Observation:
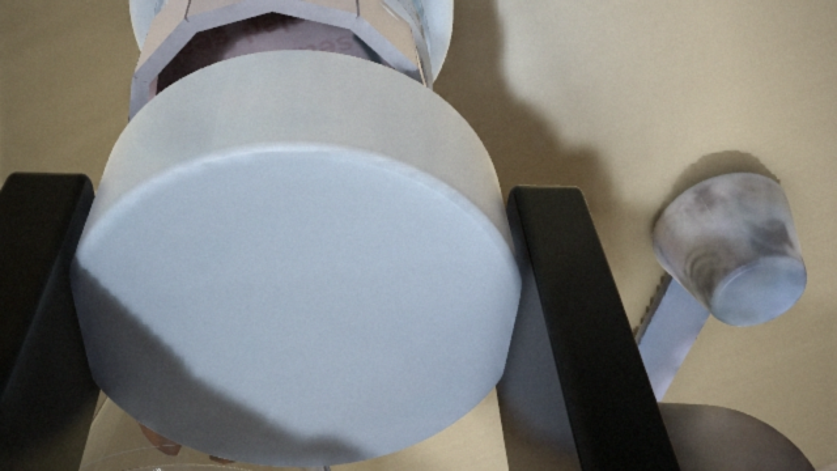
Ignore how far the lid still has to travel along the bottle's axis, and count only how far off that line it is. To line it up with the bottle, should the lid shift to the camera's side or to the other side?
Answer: the camera's side
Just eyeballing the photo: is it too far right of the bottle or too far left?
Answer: It's too far right.
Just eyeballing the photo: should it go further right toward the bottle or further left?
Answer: It should go further left.
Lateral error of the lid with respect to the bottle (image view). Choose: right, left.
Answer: Right
